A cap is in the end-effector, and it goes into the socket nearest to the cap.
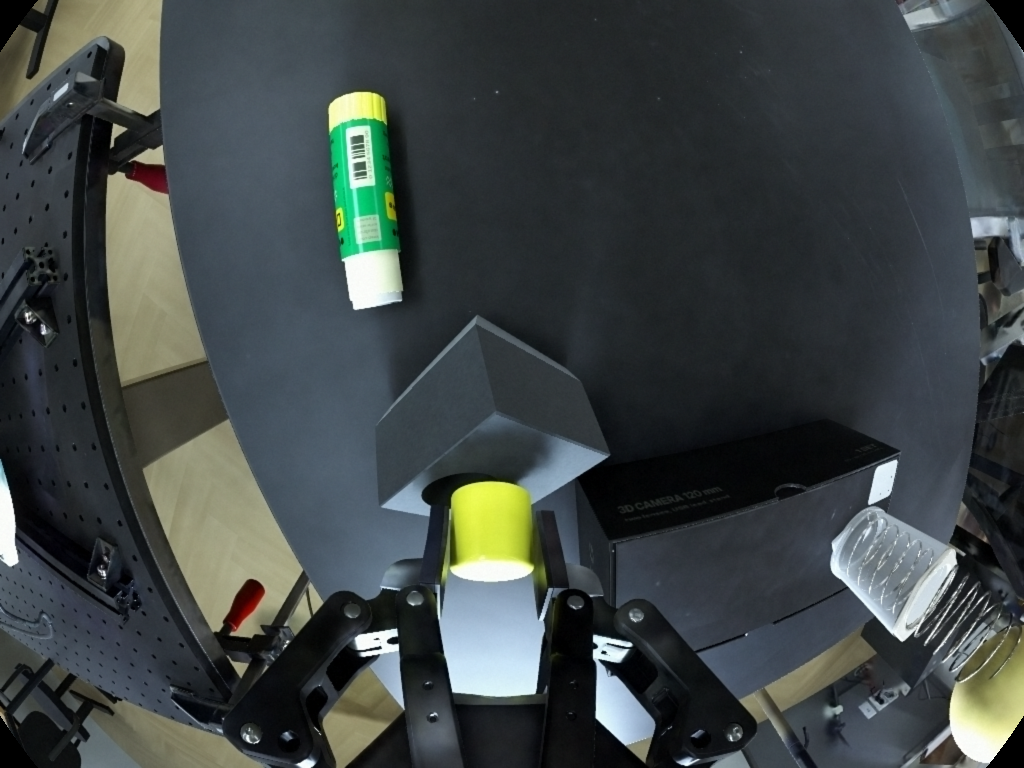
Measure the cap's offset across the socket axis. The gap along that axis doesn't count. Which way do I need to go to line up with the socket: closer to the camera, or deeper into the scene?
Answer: Deeper into the scene.
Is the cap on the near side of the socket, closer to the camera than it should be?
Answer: Yes
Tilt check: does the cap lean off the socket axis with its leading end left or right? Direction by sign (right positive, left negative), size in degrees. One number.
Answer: +10
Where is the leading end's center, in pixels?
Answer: [491, 499]
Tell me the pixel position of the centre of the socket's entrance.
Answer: [460, 492]
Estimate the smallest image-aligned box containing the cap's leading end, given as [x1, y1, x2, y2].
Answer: [451, 481, 530, 514]
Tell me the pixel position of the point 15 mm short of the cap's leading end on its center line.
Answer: [491, 535]
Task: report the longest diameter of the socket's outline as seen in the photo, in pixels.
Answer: 79
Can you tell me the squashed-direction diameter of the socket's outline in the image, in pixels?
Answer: 34
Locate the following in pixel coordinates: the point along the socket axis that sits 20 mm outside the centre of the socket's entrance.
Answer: [469, 538]
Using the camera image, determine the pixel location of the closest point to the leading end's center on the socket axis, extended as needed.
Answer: [463, 507]
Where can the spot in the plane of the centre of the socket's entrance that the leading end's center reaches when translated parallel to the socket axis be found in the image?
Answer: [487, 483]
